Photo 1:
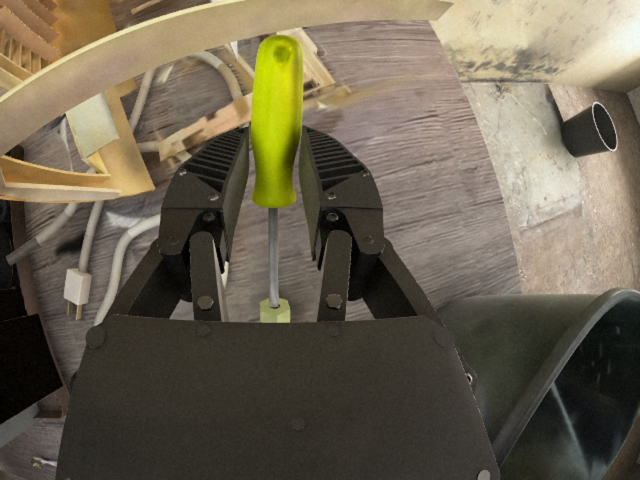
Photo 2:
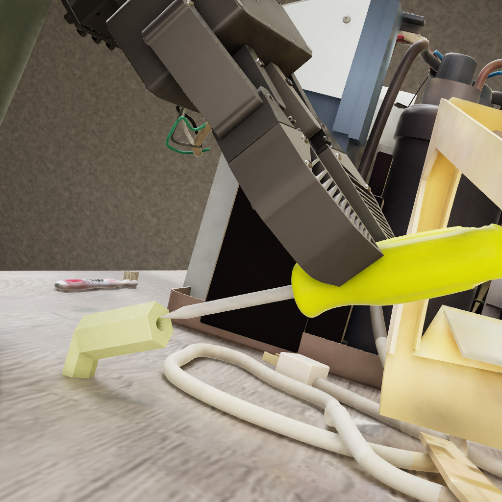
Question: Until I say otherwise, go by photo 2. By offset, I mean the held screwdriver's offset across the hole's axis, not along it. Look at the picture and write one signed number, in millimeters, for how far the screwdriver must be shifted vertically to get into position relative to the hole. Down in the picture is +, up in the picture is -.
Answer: +3.1 mm
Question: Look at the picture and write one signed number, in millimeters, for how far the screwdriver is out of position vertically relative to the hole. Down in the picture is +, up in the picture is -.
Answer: -3.1 mm
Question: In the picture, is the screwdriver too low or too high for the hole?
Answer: It's too high in the picture.
